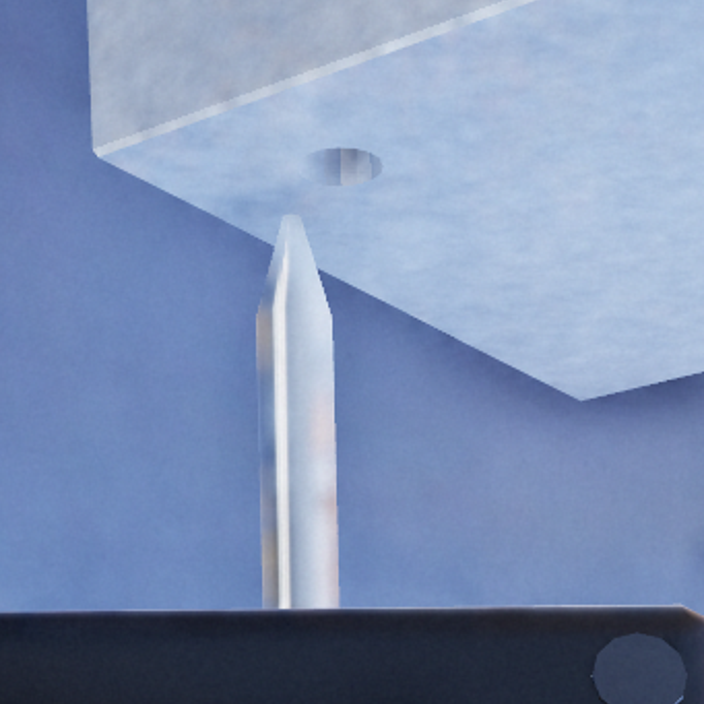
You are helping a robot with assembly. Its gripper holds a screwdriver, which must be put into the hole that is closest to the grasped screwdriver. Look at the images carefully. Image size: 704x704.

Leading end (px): [291, 217]
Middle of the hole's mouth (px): [340, 167]
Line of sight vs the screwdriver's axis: 69°
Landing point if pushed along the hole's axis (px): [290, 185]
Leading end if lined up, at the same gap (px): [341, 199]
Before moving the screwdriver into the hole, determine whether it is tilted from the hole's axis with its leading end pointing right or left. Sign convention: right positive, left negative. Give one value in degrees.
1
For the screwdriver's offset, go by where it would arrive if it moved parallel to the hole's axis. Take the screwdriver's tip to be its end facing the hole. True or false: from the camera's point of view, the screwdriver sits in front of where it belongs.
False
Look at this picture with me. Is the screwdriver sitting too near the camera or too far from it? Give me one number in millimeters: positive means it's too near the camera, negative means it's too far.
-3.2 mm
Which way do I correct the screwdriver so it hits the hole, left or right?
right
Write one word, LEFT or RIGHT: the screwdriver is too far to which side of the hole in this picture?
LEFT
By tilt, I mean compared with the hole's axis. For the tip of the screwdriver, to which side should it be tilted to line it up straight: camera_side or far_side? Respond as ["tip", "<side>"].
["tip", "far_side"]
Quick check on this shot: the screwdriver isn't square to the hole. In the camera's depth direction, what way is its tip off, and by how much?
Toward the camera, 2°
